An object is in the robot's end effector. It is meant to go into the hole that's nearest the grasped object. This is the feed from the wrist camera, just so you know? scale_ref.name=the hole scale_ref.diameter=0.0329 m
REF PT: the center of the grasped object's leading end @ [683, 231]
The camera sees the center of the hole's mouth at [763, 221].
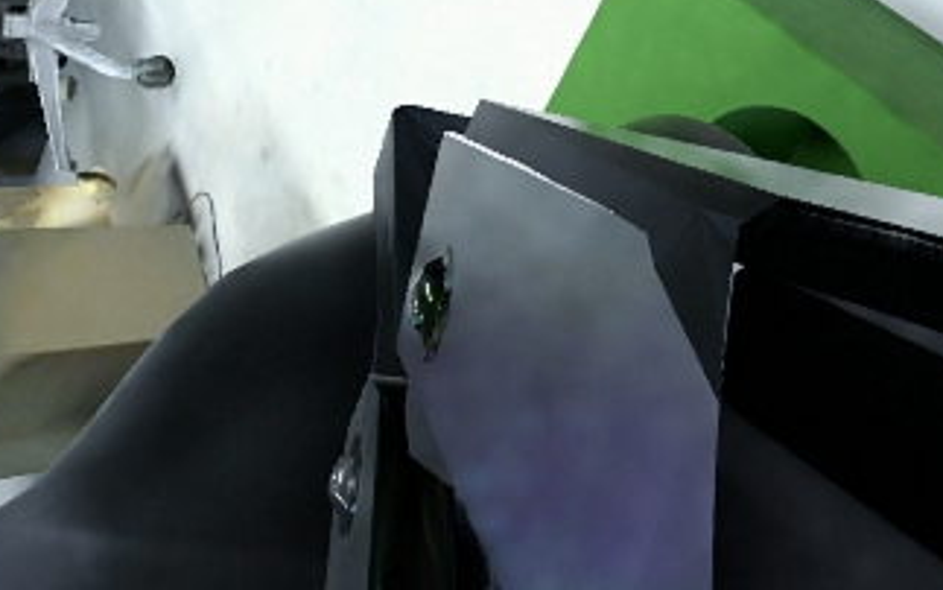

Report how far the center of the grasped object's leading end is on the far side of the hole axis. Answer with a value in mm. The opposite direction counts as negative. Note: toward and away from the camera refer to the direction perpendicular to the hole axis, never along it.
-0.3

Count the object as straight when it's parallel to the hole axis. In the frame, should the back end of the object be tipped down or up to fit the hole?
up

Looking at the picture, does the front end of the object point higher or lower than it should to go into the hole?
higher

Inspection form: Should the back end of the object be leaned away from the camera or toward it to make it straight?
The back end should be leaned 9° away from the camera.

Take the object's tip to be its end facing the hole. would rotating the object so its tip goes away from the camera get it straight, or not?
no
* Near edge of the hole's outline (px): [873, 213]
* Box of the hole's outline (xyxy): [671, 105, 875, 343]
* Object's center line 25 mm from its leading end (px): [578, 292]

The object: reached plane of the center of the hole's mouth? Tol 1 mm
No
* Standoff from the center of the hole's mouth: 18.2 mm
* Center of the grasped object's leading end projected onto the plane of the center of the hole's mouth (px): [766, 225]
